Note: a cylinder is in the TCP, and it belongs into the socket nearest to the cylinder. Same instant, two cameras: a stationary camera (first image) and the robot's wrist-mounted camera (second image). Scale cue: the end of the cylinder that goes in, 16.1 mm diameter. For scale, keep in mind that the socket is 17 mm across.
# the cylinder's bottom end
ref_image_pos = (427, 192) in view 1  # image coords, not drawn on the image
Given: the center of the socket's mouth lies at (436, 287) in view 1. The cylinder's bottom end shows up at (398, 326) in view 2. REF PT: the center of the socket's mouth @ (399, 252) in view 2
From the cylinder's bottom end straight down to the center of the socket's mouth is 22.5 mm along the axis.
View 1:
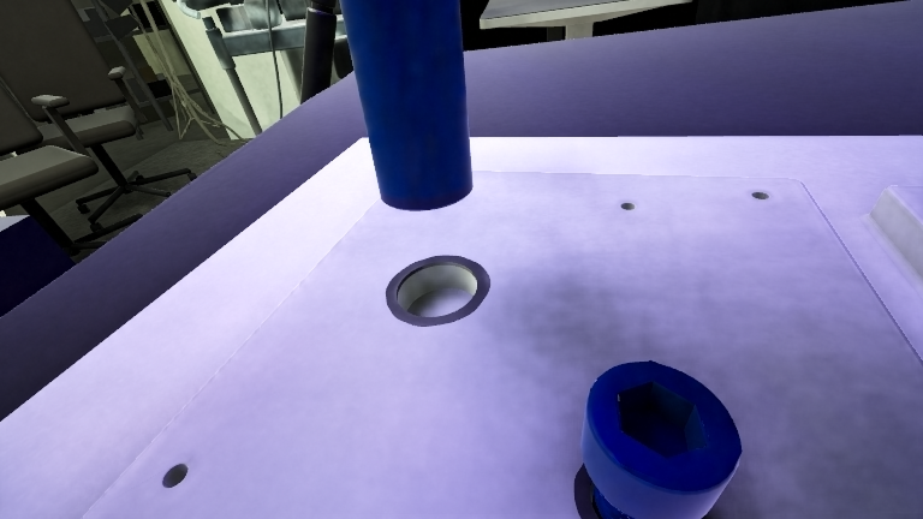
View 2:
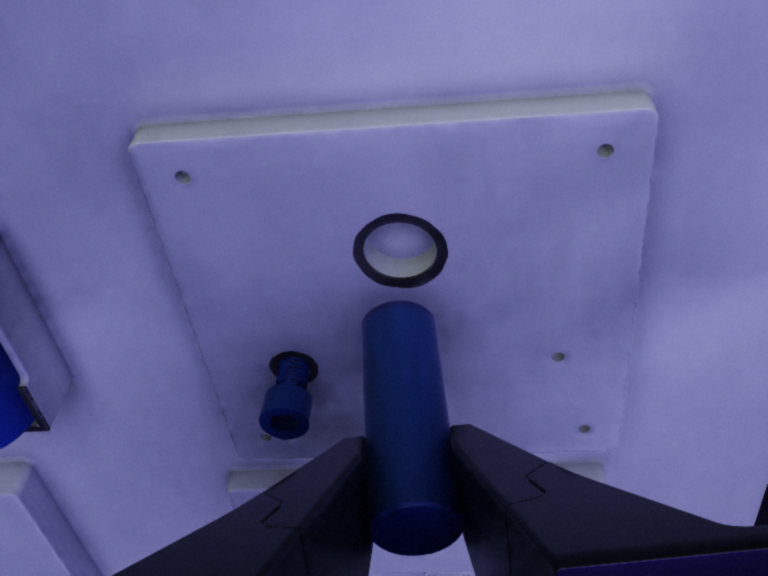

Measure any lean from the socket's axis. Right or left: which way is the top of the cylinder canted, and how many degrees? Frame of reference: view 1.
Right, 3 degrees
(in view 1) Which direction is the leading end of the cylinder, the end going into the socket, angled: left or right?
left
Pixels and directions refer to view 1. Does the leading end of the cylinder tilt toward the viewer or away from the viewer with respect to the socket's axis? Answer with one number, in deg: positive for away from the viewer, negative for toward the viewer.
-5
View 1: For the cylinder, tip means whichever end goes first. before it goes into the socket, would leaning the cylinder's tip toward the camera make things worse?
yes
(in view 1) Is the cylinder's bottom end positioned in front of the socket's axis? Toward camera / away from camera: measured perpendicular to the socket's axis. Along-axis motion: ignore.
yes
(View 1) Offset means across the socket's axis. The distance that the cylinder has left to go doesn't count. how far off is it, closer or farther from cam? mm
closer, 1 mm
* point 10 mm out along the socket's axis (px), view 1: (428, 249)
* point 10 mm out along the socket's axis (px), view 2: (398, 280)
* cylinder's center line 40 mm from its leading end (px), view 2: (411, 484)
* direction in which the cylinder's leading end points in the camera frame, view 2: [-0.05, -0.66, 0.75]
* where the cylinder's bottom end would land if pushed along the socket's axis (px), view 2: (402, 259)
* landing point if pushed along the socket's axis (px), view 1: (446, 287)
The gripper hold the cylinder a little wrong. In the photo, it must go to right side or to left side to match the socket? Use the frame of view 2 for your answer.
Left side
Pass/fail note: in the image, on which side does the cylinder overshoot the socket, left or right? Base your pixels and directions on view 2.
Right
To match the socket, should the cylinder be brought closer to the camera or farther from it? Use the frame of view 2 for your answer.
Closer
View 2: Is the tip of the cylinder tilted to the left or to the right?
The tip is tilted to the left.
